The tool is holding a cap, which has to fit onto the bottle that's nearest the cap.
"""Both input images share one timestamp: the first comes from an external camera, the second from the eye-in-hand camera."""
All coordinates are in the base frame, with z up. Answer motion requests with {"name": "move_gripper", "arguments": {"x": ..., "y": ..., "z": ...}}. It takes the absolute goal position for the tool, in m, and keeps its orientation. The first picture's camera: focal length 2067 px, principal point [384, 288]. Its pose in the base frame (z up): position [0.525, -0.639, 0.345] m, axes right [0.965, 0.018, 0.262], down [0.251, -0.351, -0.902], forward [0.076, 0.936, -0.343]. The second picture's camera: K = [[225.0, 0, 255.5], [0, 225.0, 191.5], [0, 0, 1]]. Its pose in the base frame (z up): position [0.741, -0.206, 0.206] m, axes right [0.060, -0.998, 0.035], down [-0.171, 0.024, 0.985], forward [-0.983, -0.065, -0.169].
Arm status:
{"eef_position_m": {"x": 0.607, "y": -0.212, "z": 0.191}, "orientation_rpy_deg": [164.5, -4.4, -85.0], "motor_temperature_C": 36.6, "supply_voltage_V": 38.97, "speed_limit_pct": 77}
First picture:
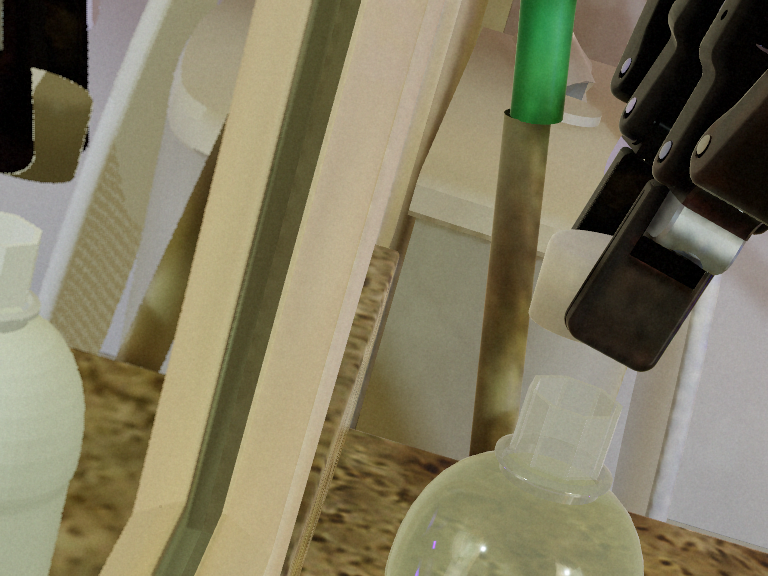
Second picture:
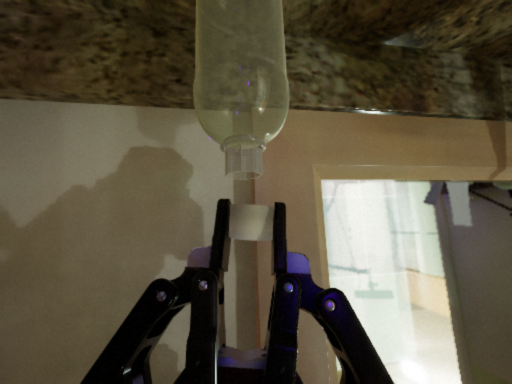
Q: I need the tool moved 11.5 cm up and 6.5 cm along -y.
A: {"name": "move_gripper", "arguments": {"x": 0.607, "y": -0.277, "z": 0.306}}
